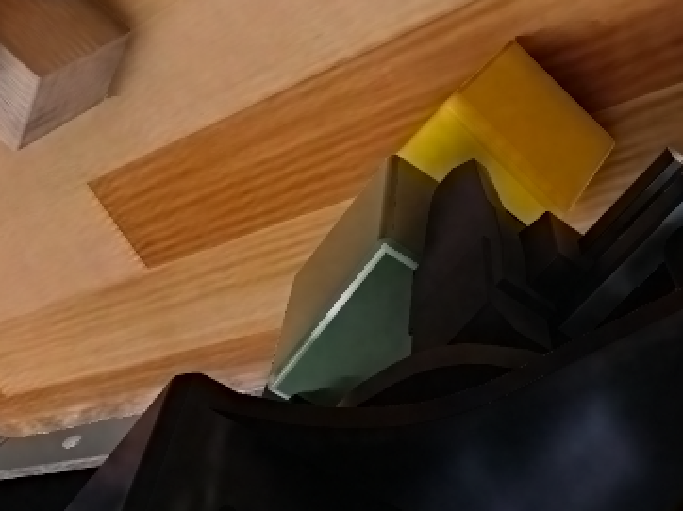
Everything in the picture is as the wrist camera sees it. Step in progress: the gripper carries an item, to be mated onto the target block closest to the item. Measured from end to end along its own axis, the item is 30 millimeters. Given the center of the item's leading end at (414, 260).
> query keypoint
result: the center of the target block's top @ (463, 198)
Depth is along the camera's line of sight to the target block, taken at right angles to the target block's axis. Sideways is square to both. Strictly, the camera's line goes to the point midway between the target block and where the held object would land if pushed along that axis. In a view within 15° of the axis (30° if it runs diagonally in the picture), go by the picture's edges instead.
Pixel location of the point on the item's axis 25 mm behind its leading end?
(411, 346)
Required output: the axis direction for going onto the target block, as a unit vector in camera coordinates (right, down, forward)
[0.42, -0.49, 0.77]
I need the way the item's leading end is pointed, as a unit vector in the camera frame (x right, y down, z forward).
[-0.06, -0.41, 0.91]
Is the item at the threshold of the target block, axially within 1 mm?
No
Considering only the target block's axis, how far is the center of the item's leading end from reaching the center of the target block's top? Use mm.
20 mm
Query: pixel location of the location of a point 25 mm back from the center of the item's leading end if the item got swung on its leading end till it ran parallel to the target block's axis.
(332, 355)
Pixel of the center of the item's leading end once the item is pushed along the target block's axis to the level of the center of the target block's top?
(466, 199)
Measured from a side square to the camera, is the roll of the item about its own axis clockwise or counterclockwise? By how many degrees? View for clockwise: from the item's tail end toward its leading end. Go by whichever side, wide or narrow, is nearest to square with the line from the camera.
Clockwise, 34 degrees
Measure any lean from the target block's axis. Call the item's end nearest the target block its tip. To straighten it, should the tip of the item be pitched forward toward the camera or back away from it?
The tip should be pitched forward toward the camera.
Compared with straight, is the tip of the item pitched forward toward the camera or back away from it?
The tip is pitched back away from the camera.
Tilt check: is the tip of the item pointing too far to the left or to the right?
left
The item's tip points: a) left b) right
a
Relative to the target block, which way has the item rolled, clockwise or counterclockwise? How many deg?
Counterclockwise, 3 degrees
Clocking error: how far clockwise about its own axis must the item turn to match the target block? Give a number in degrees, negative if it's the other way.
+3
